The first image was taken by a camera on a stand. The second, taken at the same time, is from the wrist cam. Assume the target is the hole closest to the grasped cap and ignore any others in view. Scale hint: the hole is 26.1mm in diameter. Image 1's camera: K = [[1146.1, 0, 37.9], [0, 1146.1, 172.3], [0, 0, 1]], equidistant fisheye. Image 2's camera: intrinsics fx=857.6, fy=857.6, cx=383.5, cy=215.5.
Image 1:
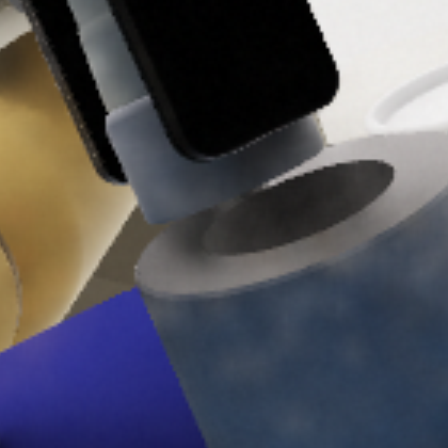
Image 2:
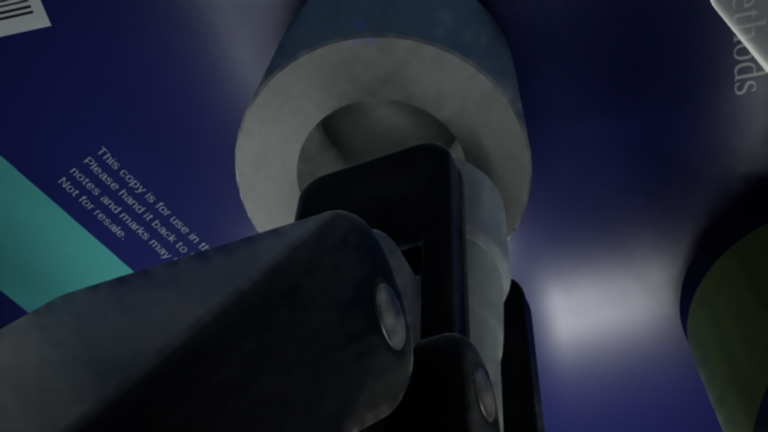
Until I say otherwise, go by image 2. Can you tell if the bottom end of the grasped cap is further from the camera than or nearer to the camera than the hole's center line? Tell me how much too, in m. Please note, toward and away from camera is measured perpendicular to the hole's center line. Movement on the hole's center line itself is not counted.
0.003 m further

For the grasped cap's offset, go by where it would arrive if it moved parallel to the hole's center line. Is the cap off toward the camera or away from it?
away

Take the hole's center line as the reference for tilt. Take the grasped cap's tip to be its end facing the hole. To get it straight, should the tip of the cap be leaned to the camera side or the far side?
Lean it 9.8° to the far side.

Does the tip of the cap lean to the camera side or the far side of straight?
It leans to the camera side, by 9.8°.
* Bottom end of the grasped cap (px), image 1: [237, 185]
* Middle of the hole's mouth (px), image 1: [297, 205]
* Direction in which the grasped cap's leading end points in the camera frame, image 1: [0.41, 0.91, 0.01]
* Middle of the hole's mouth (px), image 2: [381, 178]
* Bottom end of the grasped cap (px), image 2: [420, 216]
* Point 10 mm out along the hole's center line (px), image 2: [377, 211]
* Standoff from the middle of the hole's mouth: 0.004 m
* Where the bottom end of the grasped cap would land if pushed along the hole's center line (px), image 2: [421, 201]
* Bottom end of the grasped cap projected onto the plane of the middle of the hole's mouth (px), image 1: [249, 216]
